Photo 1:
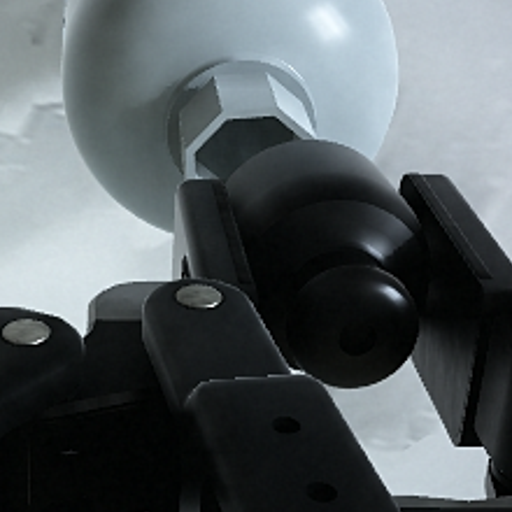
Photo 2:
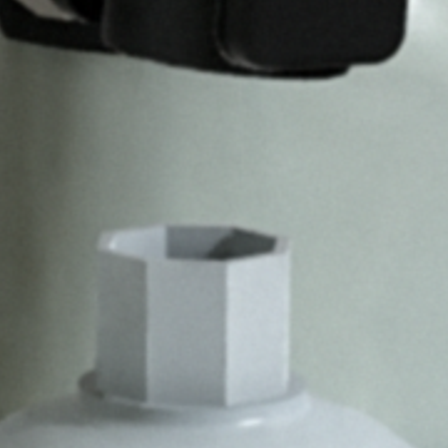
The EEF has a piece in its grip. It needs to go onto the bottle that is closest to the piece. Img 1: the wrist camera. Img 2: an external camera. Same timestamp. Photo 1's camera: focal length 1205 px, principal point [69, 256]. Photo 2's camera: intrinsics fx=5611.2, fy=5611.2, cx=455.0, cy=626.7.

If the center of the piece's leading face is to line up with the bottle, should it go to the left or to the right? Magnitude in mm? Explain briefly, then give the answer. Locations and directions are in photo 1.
Leading end at [301, 227], bottle at [251, 169]
Gap along the axis ≈ 21.1 mm
Pushed straight on, it lands at [281, 166]
Its miss has a component of 29.9 px to the right
Scale that way ≈ 6.3 px/mm
Offset = 29.9 / 6.3 = 4.7 mm
=> 4.7 mm left

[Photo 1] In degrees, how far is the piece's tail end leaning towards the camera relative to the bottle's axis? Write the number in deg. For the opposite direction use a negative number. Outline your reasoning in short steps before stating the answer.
If it were straight, the piece would be seen about 29° from end-on
It's seen about 23° from end-on
Its tail end leans 29 - 23 = 6° nearer to the camera, so its leading end points further from the camera
=> 6
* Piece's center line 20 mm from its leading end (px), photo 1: [329, 282]
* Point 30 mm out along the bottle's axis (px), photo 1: [276, 260]
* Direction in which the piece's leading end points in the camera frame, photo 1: [0.00, -0.38, 0.93]
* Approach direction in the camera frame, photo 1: [0.02, -0.48, 0.87]
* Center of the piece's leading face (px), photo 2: [225, 60]
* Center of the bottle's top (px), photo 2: [193, 242]
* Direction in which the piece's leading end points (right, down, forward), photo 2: [-0.12, 0.97, 0.22]
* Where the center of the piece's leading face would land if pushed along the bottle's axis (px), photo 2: [223, 250]

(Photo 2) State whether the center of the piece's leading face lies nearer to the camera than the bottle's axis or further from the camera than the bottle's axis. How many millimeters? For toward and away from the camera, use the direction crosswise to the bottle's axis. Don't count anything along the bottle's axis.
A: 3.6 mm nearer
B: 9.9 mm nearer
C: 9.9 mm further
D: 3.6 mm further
A

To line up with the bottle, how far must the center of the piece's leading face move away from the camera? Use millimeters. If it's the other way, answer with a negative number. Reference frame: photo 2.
3.6

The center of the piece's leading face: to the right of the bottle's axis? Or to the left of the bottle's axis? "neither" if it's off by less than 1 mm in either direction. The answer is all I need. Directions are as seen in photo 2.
Right

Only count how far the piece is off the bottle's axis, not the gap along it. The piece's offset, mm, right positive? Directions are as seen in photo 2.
3.3 mm
